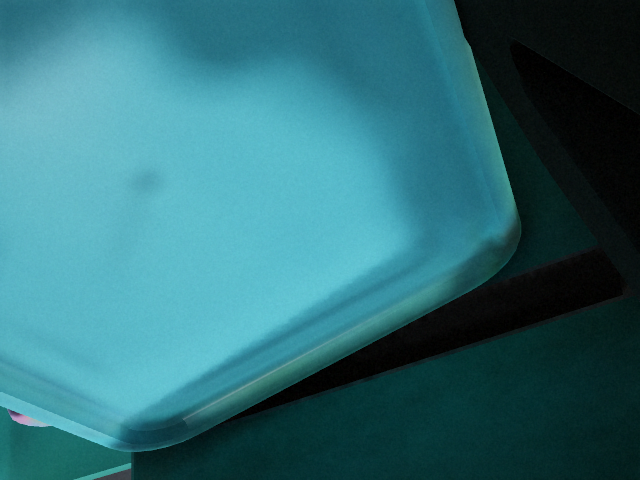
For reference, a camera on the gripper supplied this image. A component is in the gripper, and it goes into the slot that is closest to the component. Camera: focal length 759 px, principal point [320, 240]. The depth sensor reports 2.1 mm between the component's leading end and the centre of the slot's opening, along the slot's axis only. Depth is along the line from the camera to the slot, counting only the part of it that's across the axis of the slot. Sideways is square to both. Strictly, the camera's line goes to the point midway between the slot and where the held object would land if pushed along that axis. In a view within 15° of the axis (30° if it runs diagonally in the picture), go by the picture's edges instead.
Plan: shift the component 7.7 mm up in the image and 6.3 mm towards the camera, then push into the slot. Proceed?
Not yet. Swing the component's back end 4° away from the camera, pivoting on its leading end. Roll it 12° clockwise, as seen from its back end. Then make that move, and slide it straight in.
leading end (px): [326, 349]
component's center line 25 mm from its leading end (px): [259, 285]
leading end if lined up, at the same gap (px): [386, 338]
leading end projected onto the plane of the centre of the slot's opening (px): [332, 354]
